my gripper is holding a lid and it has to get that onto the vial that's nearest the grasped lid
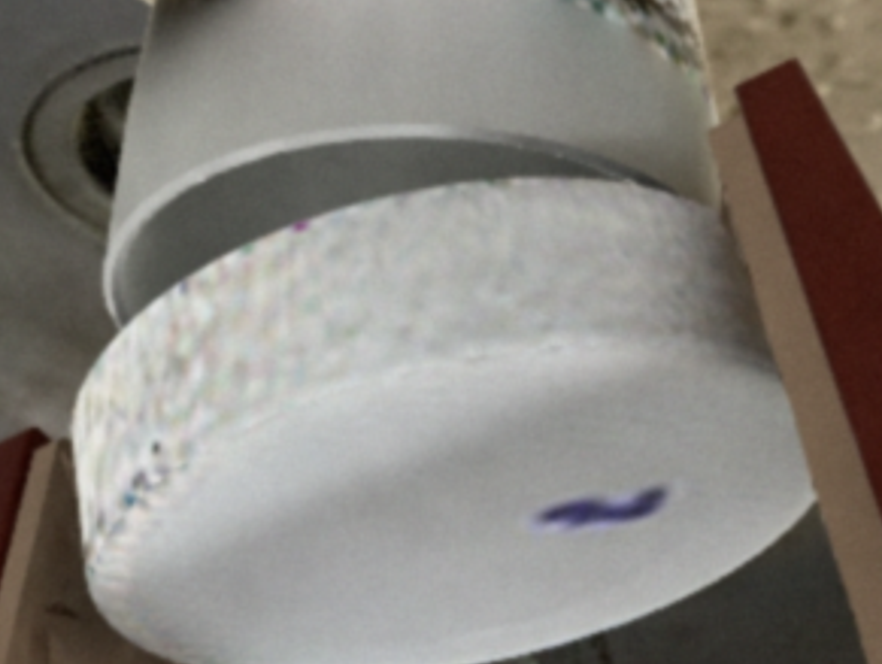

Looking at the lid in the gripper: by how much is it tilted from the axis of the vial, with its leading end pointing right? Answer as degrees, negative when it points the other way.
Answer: -12.3

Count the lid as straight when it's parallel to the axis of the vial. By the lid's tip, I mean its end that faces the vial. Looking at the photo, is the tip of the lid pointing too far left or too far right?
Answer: It's pointing too far left.

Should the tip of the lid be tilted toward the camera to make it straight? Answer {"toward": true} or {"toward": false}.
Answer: {"toward": true}

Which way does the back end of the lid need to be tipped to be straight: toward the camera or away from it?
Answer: The back end needs to be tipped away from the camera.
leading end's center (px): (431, 394)
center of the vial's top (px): (414, 316)
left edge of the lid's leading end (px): (77, 453)
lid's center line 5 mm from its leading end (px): (449, 469)
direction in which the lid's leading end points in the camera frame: [-0.15, -0.80, 0.58]
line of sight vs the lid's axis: 62.2°
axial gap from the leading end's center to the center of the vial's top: 0.54 cm
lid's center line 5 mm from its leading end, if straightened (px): (430, 471)
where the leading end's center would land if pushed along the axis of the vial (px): (432, 315)
